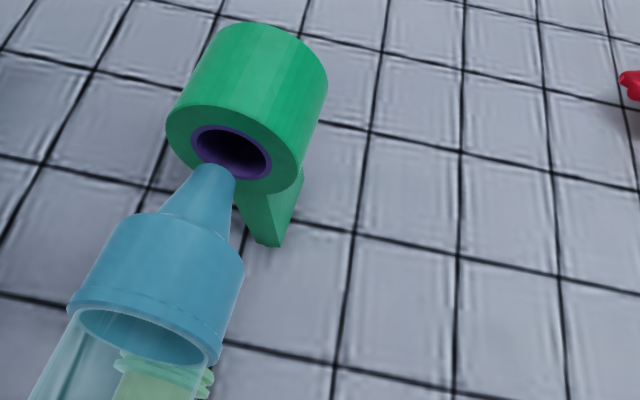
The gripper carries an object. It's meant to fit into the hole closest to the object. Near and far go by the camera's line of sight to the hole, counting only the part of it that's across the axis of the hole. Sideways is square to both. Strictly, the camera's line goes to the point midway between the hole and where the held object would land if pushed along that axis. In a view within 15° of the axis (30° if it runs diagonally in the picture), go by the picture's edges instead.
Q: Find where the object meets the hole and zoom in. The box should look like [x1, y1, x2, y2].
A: [80, 100, 330, 350]
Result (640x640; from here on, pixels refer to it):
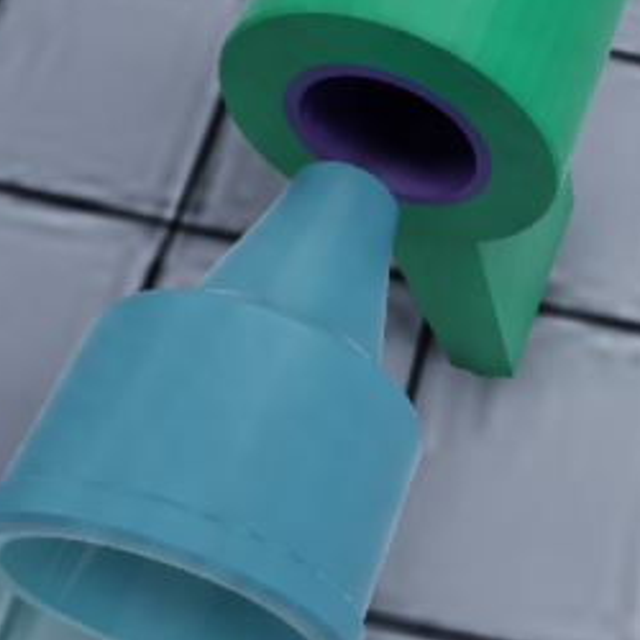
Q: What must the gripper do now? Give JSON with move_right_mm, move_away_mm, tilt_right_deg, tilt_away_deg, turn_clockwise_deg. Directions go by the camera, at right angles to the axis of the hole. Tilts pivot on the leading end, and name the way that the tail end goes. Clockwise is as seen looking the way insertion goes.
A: {"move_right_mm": 1.3, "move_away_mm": -3.9, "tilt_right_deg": -1, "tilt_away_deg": 3, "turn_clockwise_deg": 0}
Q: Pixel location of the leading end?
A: (350, 191)
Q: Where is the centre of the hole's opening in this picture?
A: (387, 139)
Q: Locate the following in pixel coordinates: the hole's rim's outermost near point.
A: (410, 90)
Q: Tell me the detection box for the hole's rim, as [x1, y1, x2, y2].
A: [299, 75, 476, 196]
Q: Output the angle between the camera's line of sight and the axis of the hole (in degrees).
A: 58
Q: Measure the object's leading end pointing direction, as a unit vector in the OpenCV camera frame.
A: [0.23, -0.79, 0.57]
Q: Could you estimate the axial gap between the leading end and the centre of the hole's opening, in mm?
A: 5.5
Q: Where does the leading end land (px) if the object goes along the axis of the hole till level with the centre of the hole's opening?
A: (368, 151)
